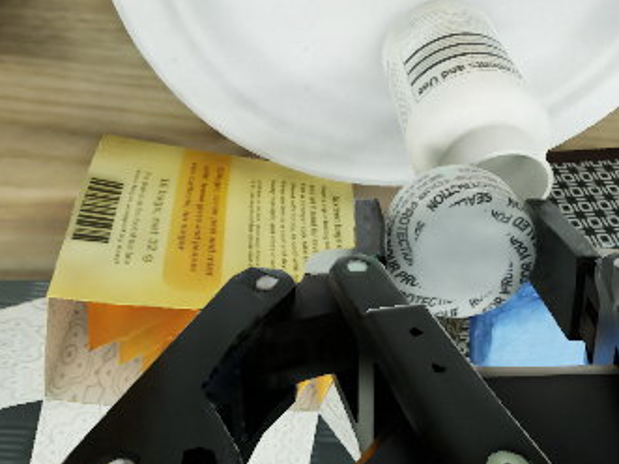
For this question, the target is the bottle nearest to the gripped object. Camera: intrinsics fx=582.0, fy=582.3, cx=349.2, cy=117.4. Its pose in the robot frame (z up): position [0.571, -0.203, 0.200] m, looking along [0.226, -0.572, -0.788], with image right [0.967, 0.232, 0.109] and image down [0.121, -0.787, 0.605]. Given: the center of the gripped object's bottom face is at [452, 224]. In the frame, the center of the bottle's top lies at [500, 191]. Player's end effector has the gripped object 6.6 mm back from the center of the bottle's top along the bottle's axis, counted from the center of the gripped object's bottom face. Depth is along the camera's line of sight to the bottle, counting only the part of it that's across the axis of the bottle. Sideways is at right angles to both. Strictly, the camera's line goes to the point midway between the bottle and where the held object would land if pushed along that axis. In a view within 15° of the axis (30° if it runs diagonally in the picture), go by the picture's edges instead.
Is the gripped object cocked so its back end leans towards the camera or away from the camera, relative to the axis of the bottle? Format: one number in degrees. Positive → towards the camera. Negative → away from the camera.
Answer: 20.0

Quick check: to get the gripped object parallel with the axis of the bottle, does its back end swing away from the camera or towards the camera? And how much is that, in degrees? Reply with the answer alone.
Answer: Away, 20.0°

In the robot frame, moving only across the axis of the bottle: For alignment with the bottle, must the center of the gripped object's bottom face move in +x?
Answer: Yes

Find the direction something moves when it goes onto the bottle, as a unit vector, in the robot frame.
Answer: [0.00, 0.00, -1.00]

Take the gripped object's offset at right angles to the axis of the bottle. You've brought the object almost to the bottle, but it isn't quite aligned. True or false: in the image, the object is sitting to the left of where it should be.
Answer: True

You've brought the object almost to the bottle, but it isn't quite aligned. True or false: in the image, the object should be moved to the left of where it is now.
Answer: False

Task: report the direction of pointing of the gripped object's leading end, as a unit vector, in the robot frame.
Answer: [0.17, -0.29, -0.94]

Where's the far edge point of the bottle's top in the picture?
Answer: [511, 223]

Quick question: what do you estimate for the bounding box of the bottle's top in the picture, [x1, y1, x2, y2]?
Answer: [446, 150, 553, 228]

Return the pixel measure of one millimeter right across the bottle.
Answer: 3.5

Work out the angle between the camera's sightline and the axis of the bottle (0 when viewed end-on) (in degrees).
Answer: 48.9°

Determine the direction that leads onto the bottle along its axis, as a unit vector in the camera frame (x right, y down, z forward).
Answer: [-0.11, -0.61, 0.79]

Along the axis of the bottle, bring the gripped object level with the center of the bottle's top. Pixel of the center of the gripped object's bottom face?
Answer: [447, 207]

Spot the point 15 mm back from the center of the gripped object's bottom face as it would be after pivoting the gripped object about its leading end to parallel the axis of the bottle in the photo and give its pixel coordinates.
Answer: [466, 266]

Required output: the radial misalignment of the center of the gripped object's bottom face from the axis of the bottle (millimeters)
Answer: 16 mm
